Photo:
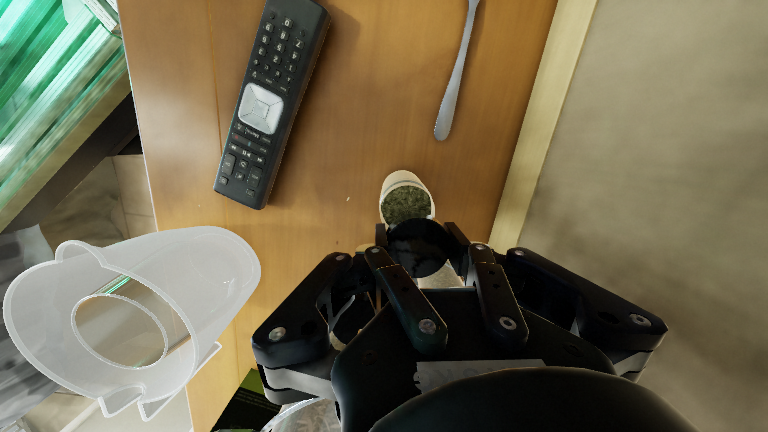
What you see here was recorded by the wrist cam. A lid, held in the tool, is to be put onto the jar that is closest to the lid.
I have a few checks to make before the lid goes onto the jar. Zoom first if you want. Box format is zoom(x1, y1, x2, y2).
zoom(340, 150, 480, 290)
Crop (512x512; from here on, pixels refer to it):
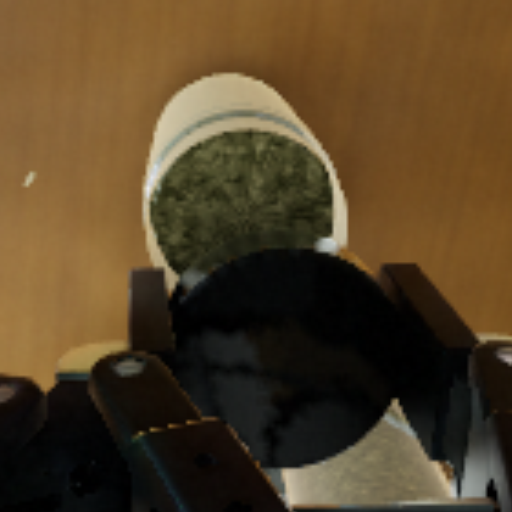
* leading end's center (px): (274,337)
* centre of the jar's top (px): (243,218)
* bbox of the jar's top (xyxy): [155, 130, 333, 301]
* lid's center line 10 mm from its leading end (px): (282,359)
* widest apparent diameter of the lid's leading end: 230 px
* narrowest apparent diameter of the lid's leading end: 207 px
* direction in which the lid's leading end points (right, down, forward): [-0.02, -0.30, 0.95]
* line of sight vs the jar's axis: 16 degrees

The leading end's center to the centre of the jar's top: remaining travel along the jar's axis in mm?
Hard to tell from this far: about 8 to 26 mm. A closer look would help.
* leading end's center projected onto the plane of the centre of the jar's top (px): (268,314)
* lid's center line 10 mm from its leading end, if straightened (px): (279,358)

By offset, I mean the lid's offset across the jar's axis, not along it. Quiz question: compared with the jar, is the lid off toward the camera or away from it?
Away from it

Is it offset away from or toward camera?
Away

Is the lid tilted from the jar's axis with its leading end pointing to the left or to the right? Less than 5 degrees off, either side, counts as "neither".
neither

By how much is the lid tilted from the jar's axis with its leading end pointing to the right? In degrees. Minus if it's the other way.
-3
